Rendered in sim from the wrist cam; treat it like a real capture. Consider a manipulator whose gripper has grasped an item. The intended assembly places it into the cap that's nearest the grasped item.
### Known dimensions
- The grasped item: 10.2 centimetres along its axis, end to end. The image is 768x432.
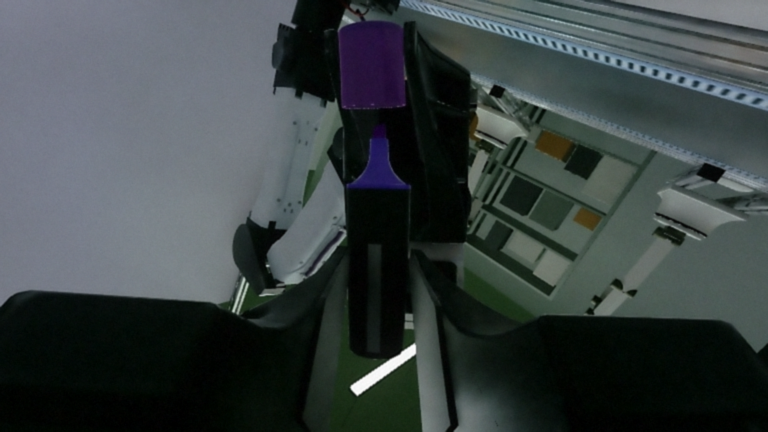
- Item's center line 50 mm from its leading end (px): (377, 239)
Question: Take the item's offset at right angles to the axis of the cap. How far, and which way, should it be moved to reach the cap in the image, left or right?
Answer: 2 mm left
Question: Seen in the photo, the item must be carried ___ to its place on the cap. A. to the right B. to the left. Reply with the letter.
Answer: B
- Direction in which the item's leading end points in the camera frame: [0.02, -1.00, -0.07]
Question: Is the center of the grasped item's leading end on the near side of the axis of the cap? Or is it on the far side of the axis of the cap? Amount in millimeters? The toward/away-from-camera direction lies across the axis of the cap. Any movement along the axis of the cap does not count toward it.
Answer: Unclear from this view: probably between 14 mm to the near side and 3 mm to the far side. A closer look or another angle would help.
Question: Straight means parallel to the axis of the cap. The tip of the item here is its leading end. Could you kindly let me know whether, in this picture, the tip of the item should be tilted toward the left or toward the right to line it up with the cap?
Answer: The tip should be tilted toward the left.
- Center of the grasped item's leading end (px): (379, 123)
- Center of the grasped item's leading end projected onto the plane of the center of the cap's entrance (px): (379, 106)
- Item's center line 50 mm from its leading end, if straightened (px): (383, 236)
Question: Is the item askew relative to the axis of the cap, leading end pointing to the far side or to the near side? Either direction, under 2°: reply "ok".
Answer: Far side
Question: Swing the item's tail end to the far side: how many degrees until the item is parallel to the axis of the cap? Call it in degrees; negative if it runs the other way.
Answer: 8
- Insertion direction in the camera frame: [-0.03, -0.98, -0.21]
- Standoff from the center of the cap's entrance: 7 mm
